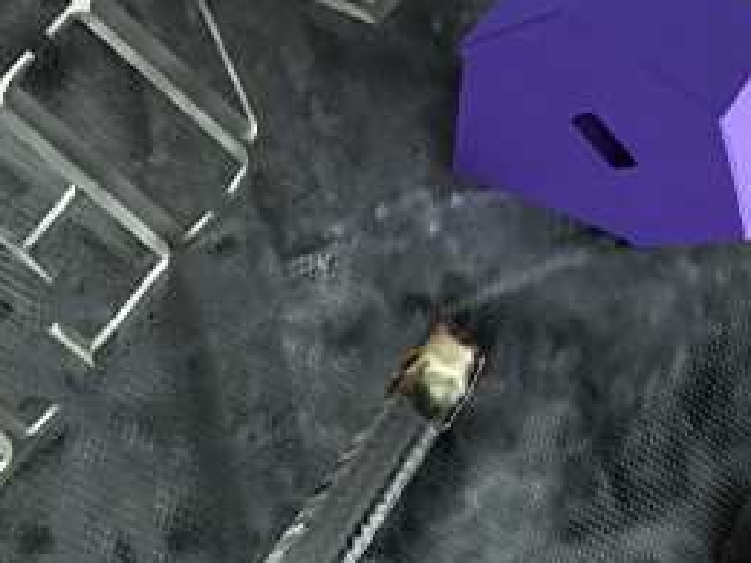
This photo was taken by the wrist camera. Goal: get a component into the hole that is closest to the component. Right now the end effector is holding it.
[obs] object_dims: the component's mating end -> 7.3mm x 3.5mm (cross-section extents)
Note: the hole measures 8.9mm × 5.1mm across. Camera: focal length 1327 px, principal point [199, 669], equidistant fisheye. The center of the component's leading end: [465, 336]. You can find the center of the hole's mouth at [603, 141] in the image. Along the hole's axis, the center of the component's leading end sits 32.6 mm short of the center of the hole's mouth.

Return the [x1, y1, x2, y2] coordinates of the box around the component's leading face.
[443, 315, 487, 357]
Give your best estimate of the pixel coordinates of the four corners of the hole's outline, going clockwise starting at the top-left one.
[566, 117], [593, 111], [640, 166], [613, 170]
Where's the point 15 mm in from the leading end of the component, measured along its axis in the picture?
[393, 442]
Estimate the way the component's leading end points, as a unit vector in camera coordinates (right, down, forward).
[0.56, -0.81, 0.19]
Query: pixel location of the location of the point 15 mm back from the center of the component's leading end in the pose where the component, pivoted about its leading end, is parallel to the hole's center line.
[385, 445]
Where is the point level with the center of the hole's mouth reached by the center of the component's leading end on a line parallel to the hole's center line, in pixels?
[618, 127]
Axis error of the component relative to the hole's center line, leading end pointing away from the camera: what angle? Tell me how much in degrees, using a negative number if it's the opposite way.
9
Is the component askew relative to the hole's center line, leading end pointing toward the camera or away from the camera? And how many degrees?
9° away
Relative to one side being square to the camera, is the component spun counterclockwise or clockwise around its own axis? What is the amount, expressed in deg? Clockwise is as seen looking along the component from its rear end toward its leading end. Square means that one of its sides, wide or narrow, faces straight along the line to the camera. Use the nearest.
22° clockwise
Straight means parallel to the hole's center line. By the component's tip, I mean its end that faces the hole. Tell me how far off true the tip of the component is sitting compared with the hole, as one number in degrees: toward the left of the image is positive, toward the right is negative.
2°
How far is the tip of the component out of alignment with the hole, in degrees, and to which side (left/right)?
2 degrees, left
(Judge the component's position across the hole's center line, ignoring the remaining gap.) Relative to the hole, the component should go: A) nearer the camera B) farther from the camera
B
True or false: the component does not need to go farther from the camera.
False
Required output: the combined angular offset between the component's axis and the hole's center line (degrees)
9
